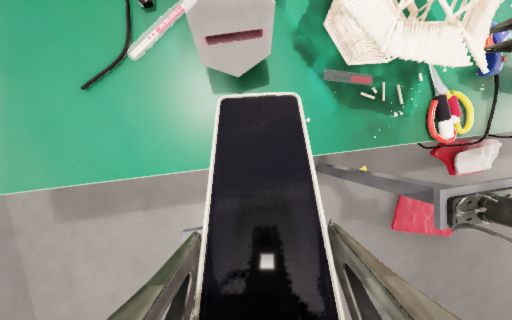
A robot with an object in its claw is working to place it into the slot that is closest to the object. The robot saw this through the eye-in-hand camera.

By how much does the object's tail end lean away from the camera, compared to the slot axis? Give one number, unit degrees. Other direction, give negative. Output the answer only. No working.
-6

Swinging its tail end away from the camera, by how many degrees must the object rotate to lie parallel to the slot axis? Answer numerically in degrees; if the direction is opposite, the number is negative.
6

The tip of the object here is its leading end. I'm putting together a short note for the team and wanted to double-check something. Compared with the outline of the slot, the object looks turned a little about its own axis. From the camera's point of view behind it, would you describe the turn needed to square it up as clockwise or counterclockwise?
Clockwise

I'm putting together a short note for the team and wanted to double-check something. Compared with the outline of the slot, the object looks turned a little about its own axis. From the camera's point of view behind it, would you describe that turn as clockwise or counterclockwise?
Counterclockwise

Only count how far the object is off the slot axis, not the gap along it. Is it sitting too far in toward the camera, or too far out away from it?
Too far in toward the camera

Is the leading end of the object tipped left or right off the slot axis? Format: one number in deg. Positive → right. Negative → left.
12

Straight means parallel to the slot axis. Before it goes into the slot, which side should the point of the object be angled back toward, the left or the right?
It should be angled back toward the left.

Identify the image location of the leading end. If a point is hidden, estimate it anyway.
(258, 96)

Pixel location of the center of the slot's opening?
(234, 37)

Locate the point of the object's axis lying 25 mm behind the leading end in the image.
(259, 117)

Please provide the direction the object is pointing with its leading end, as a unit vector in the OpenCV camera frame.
[-0.02, -0.90, 0.44]

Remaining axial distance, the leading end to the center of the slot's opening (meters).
0.1210 m

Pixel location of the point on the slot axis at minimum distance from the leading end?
(258, 106)

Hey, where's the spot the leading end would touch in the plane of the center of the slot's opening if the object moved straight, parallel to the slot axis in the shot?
(232, 25)
